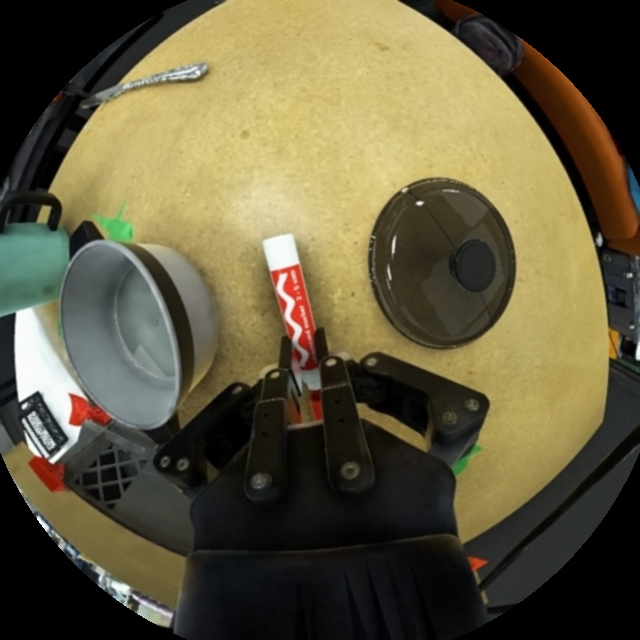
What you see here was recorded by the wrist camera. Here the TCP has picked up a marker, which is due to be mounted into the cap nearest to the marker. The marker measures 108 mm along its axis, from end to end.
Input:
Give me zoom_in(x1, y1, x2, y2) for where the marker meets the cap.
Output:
zoom_in(280, 340, 380, 440)
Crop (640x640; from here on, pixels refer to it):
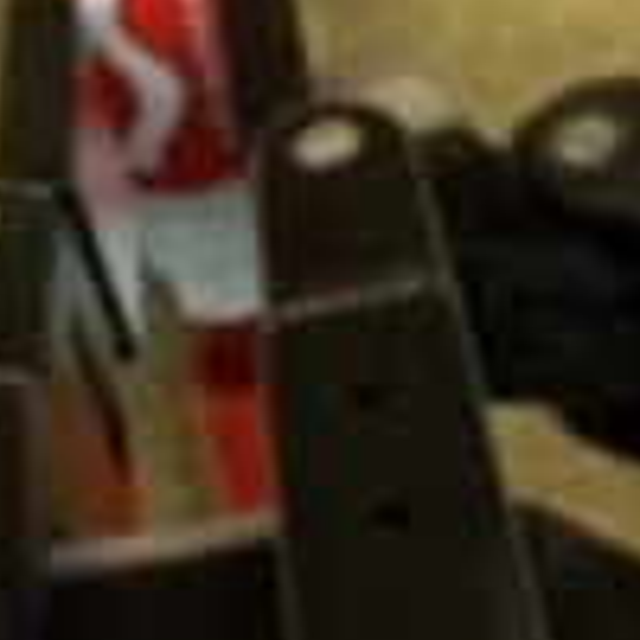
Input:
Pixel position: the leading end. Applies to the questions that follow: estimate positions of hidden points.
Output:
(256, 359)
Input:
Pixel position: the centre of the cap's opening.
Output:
(259, 354)
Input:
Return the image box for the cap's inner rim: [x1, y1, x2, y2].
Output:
[200, 322, 318, 389]
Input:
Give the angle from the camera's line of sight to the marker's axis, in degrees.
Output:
54°
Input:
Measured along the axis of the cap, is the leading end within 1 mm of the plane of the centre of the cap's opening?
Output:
yes
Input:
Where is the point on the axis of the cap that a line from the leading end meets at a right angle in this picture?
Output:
(258, 350)
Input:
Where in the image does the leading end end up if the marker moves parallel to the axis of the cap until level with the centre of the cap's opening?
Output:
(257, 362)
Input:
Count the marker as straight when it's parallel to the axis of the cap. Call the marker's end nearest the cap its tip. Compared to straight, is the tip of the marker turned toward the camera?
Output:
No
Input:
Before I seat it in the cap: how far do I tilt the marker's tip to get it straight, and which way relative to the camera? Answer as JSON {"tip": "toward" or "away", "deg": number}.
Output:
{"tip": "toward", "deg": 4}
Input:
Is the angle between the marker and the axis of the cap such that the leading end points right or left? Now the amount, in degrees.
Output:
right, 1°
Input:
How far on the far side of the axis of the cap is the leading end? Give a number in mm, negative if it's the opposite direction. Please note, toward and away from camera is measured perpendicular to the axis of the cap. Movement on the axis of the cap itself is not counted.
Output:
-1.6
